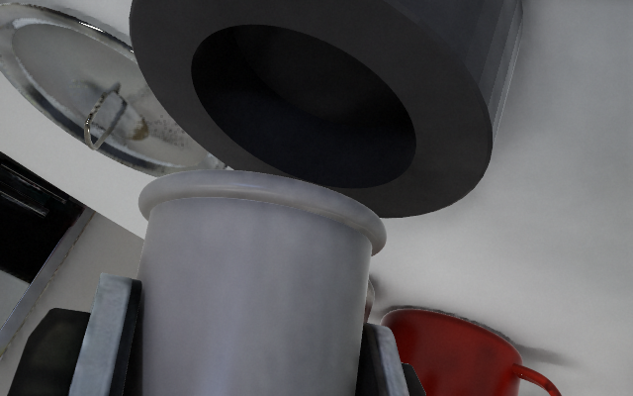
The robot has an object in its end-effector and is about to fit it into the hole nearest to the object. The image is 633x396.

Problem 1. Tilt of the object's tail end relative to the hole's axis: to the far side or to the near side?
far side

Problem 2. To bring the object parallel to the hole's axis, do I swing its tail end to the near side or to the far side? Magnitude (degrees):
near side, 4°

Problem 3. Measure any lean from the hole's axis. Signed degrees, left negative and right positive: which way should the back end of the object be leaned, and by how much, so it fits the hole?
-15°

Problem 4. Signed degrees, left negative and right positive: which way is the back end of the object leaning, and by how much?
+15°

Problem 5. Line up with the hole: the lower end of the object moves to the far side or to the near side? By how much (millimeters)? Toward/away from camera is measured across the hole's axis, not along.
near side, 0.6 mm
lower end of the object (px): (266, 214)
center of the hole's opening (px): (299, 120)
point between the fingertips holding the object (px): (240, 318)
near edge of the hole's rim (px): (334, 45)
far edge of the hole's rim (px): (277, 169)
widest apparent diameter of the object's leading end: 246 px
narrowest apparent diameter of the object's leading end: 75 px
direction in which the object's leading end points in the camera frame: [0.12, -0.93, 0.34]
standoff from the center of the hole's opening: 22.3 mm
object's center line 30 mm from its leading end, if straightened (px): (194, 364)
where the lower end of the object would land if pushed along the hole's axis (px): (308, 126)
